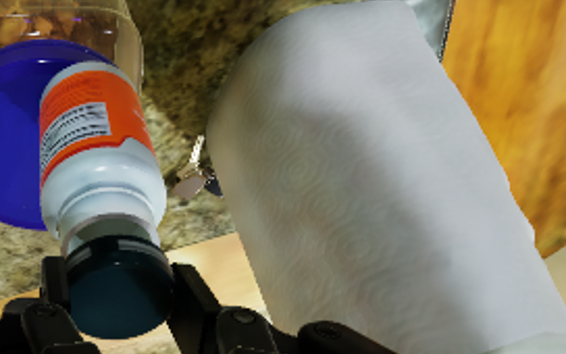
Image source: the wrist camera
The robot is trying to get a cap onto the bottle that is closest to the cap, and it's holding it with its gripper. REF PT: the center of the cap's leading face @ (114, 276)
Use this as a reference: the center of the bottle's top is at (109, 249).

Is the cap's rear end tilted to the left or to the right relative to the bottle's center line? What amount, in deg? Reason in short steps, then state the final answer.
Leading end at (114, 276)
10 mm back along its center line: (117, 296)
If it were straight, that would be at (117, 298)
The difference has a component of 0.0 px to the right
At about 3.0 px/mm, that's 0.0 / 3.0 = 0.0 mm
Its rear end leans asin(0.0 / 10) = 0° that way
Final answer: 0°
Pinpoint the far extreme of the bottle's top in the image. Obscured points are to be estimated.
(114, 281)
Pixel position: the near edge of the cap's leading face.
(108, 234)
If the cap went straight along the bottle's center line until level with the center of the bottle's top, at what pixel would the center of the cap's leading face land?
(110, 251)
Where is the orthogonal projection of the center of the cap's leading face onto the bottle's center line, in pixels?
(113, 275)
